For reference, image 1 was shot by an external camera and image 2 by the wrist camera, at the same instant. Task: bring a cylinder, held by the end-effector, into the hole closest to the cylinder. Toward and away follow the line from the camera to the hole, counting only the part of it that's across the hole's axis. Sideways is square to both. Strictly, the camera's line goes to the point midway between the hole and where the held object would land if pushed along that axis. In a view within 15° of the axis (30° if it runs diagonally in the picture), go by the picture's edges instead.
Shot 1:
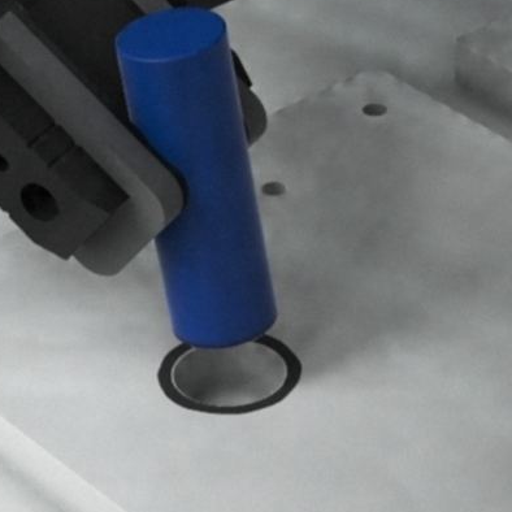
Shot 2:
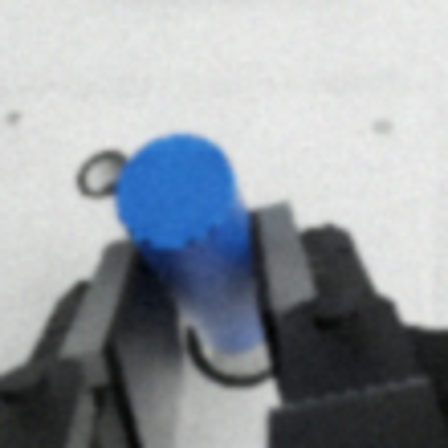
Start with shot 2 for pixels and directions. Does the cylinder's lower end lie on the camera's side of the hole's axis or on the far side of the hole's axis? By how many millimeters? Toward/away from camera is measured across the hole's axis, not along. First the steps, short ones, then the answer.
Shot 2: bottom at (234, 307), hole at (244, 327)
Shot 1: bottom at (225, 321), hole at (229, 372)
Let g be the gap along the axis, d the offset away from shot 2's camera, and s the offset to the right in shot 2
s ≈ 0.1 mm
In shot 2 it looks 3.8 mm out along the axis: 0.44 g + 0.9 d = 3.8
In shot 1 it looks 7.5 mm out along the axis: 0.82 g - 0.17 d - 0.55 s = 7.5
Solving: g = 9.2 mm, d = -0.3 mm
Answer: camera's side, 0.3 mm
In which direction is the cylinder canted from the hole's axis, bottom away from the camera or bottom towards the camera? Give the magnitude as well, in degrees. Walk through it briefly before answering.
Bottom at (234, 307)
30 mm back along its center line: (202, 242)
If it were straight, that would be at (191, 221)
The difference has a component of 22.8 px towards the camera
At about 5.77 px/mm, that's 22.8 / 5.77 = 4.0 mm
Its back end leans asin(4.0 / 30) = 8° that way, so its bottom points away from the camera
Answer: away, 8 deg
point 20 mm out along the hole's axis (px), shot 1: (224, 261)
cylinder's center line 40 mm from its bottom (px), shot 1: (180, 88)
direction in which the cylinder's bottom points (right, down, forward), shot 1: [0.19, 0.85, 0.50]
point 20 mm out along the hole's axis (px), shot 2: (219, 278)
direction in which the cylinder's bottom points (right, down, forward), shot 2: [0.17, 0.60, 0.78]
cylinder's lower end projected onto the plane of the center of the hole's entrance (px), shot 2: (245, 328)
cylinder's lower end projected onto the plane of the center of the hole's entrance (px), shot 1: (227, 372)
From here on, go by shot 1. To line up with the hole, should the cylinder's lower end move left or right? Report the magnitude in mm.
right, 0.3 mm
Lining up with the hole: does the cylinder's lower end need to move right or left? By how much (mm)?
right, 0.3 mm
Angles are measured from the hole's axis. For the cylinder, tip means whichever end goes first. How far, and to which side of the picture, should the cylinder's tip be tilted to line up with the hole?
7° to the left
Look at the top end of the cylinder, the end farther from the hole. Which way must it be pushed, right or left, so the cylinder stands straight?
Right
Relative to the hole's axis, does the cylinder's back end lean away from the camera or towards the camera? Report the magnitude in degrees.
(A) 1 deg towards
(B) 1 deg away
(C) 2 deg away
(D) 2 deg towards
C
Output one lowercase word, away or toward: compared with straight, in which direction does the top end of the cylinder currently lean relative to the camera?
away
